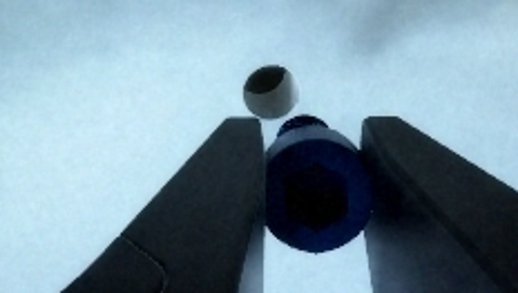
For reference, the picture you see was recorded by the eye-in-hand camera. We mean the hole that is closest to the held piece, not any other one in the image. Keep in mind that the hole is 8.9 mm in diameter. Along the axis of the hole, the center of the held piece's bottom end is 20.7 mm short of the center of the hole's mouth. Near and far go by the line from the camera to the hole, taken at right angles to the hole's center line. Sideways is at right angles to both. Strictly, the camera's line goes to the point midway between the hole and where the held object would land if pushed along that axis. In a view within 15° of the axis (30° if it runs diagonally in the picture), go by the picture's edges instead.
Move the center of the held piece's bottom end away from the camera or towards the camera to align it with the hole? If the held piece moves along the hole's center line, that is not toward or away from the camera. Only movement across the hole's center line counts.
towards
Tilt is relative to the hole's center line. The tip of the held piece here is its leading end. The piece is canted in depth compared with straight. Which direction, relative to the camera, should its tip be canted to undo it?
Toward the camera
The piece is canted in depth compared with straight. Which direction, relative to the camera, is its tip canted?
Away from the camera
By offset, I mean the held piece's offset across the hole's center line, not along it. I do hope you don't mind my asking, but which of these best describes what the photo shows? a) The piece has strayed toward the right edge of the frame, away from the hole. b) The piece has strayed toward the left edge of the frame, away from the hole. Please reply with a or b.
a
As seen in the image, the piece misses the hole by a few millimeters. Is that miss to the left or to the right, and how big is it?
To the right, 1 mm
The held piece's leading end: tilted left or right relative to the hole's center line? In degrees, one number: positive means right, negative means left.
3
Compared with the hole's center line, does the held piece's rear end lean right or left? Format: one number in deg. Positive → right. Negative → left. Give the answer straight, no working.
-3
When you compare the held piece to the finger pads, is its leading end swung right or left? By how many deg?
right, 3 degrees
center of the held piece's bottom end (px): (304, 143)
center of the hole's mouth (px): (271, 92)
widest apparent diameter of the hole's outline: 56 px
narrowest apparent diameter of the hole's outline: 52 px
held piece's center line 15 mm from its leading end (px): (309, 168)
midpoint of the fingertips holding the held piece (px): (299, 158)
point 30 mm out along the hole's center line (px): (304, 160)
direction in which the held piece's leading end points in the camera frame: [0.01, -0.11, 0.99]
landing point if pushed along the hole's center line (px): (281, 98)
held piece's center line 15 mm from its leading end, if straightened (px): (325, 185)
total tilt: 11 degrees
